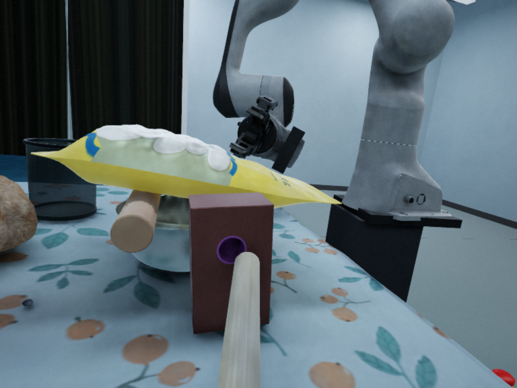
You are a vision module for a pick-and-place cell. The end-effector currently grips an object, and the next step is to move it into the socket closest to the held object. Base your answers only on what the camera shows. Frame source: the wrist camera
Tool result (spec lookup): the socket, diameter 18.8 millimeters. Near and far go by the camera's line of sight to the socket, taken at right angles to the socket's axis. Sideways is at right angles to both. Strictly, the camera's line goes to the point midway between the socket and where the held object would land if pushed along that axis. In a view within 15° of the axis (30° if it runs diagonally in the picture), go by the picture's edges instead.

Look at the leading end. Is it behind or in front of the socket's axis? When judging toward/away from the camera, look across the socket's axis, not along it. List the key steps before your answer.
Leading end at (247,262), socket at (231,250)
Gap along the axis ≈ 13.7 mm
Pushed straight in, it lands at (243,254)
Its miss has a component of 8.8 px away from the viewer
Scale that way ≈ 1.27 px/mm
Offset = 8.8 / 1.27 = 6.9 mm
Answer: Behind
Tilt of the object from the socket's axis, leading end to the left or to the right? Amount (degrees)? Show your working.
Leading end at (247,262)
50 mm back along its center line: (244,309)
If it were straight, that would be at (267,303)
The difference has a component of 24.0 px to the left
At about 1.92 px/mm, that's 24.0 / 1.92 = 12.5 mm
Its rear end leans asin(12.5 / 50) = 14° that way, so its leading end points to the right
Answer: Right, 14°
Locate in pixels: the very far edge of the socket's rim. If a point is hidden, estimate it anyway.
(237,260)
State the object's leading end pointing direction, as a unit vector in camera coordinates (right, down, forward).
[0.00, -0.29, 0.96]
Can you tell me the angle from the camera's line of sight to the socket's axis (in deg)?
25°
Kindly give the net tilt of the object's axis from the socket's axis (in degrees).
15°
